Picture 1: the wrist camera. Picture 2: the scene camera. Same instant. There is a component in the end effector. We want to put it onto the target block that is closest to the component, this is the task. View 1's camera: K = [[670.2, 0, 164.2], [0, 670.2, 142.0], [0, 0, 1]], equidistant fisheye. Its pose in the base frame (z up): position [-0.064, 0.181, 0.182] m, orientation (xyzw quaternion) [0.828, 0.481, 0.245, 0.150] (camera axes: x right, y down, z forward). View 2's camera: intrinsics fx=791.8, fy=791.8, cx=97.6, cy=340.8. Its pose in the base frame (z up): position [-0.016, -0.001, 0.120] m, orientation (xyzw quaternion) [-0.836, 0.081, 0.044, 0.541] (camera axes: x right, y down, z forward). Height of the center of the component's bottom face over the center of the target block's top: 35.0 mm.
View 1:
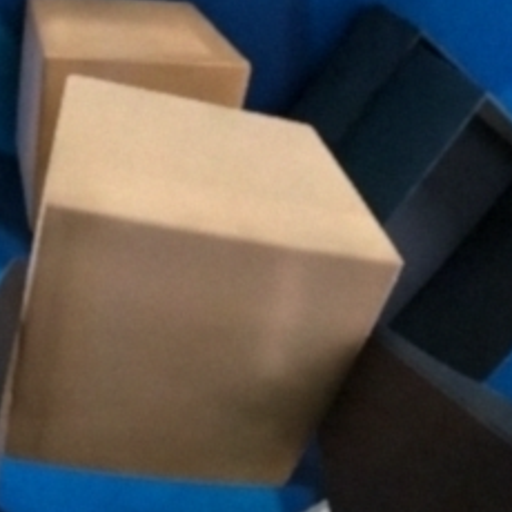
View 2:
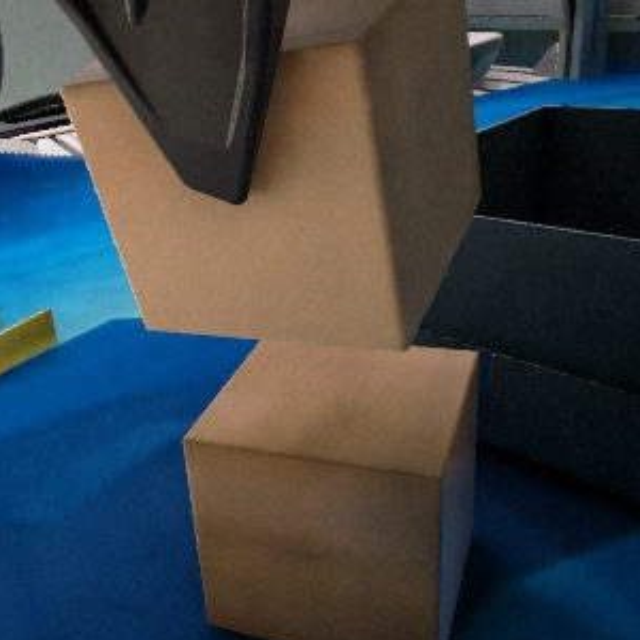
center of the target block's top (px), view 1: [138, 152]
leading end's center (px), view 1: [163, 210]
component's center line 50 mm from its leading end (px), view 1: [183, 343]
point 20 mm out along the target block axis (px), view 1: [154, 189]
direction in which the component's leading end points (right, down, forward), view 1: [-0.08, -0.40, 0.91]
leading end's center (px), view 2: [313, 265]
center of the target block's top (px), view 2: [336, 392]
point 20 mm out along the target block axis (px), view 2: [333, 320]
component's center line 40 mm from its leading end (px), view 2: [278, 102]
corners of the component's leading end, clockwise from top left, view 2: [249, 205], [483, 198], [408, 354], [145, 331]
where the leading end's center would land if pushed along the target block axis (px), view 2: [320, 395]
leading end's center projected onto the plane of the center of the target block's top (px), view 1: [131, 142]
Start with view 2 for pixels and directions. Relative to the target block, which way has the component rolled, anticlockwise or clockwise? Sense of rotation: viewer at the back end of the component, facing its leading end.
clockwise
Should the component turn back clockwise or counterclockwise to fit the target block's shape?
counterclockwise
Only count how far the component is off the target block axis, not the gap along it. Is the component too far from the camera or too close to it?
Too close to the camera, by 1 mm.
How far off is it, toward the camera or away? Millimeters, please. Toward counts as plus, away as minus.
+1 mm
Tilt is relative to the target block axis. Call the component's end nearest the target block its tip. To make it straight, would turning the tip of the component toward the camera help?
Yes
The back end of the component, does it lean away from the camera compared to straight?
No
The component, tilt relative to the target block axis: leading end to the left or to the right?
right
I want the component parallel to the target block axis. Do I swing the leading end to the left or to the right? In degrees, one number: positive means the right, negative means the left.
-8
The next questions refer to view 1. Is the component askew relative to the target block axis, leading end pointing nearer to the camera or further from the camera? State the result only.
further
